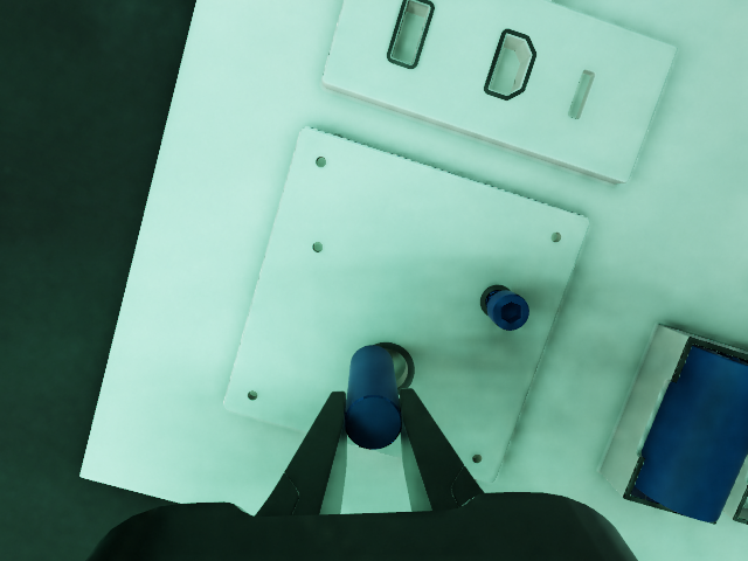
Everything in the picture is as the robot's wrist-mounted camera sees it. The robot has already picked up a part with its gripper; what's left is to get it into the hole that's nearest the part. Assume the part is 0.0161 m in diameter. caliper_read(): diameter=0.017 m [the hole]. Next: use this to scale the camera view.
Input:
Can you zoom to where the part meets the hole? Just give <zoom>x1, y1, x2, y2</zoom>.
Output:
<zoom>310, 330, 440, 460</zoom>
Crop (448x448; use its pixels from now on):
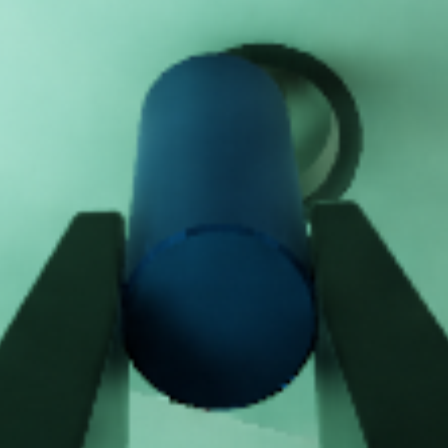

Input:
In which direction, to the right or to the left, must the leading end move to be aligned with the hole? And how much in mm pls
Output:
5 mm right

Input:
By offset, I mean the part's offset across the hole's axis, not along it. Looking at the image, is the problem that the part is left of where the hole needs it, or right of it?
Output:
It's left of it.

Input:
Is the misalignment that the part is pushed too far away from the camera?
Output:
No

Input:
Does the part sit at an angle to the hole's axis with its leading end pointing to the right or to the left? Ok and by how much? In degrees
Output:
1 degree right

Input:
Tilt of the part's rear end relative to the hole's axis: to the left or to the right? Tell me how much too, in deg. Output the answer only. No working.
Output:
1 degree left
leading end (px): (214, 123)
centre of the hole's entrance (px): (261, 140)
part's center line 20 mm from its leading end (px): (216, 190)
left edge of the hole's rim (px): (183, 150)
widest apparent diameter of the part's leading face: 150 px
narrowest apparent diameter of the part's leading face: 142 px
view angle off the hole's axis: 19 degrees
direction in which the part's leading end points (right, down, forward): [-0.01, -0.16, 0.99]
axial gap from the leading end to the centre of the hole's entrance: 3 mm
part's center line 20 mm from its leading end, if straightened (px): (220, 188)
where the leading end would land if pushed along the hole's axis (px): (213, 114)
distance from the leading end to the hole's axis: 6 mm
